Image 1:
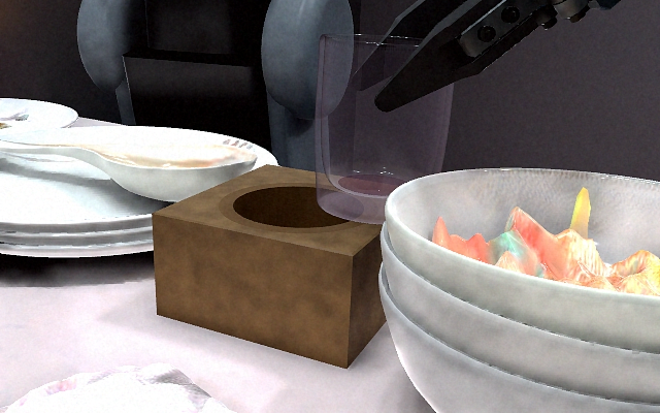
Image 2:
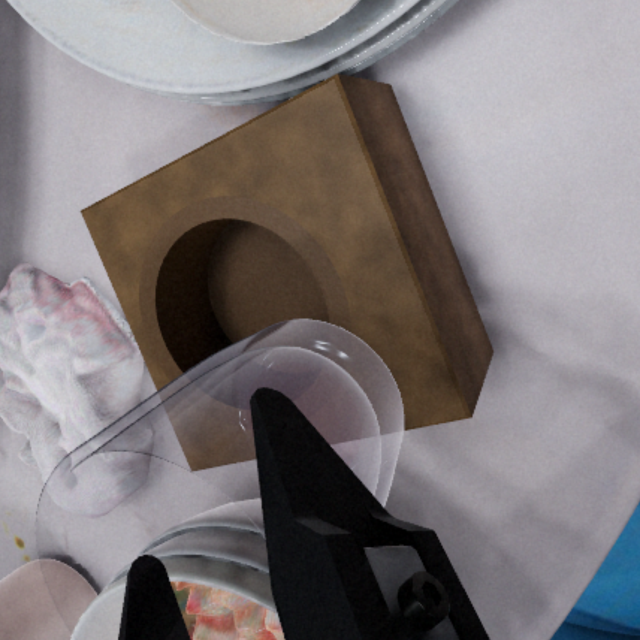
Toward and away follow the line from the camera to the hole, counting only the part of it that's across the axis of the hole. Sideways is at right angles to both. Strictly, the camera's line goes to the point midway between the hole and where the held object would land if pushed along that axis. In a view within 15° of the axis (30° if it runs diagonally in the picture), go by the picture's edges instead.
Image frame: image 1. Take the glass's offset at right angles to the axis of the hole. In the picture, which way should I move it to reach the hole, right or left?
left
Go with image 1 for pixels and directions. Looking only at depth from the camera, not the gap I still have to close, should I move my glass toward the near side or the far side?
Toward the near side.
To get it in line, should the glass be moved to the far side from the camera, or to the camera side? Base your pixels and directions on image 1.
To the camera side, 0.8 mm.
